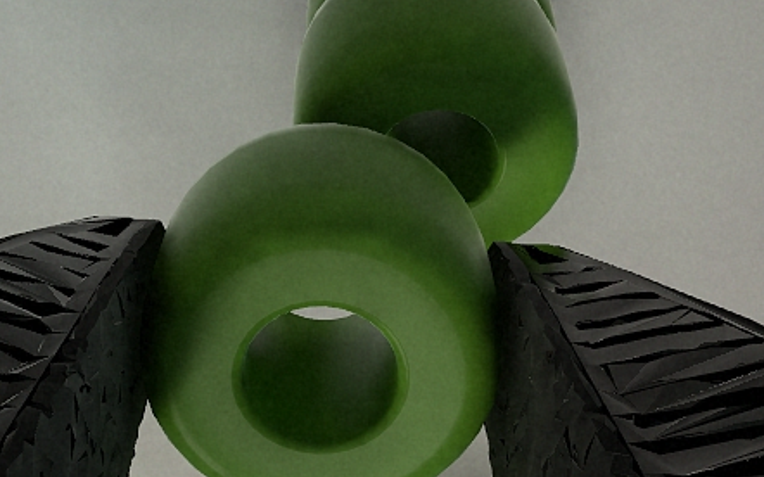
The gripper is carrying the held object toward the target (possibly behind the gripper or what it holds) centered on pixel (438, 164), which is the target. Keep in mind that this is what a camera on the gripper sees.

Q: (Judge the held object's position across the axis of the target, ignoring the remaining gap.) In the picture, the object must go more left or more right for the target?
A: More right
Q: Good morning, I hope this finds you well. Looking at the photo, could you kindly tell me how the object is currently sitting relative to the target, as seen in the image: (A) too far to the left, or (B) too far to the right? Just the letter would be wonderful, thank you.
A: A
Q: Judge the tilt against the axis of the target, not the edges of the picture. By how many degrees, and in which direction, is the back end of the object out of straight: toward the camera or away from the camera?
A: 13°, toward the camera
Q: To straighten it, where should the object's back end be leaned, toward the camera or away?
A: It should be leaned away from the camera.
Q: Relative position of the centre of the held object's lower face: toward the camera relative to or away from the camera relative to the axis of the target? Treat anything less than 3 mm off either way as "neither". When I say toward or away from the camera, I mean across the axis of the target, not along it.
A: neither
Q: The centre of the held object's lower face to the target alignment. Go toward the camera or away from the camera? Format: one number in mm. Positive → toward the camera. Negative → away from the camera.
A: 0.6
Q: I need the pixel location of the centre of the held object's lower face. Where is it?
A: (324, 259)
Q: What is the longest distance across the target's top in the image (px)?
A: 273
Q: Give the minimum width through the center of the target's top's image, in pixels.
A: 219
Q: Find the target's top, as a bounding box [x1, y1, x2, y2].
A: [303, 47, 575, 267]
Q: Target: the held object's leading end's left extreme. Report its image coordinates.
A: (172, 266)
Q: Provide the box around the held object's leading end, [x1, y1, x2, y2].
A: [172, 118, 475, 388]
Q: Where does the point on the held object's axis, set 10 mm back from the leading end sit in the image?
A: (322, 316)
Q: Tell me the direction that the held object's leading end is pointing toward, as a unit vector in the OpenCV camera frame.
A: [0.00, -0.38, 0.93]
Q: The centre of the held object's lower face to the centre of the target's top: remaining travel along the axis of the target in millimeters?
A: 12.4 mm
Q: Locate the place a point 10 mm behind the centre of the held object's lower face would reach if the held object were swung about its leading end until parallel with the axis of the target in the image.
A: (323, 338)
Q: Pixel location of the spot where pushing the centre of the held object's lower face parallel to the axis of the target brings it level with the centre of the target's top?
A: (324, 175)
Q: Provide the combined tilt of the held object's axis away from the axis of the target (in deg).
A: 13
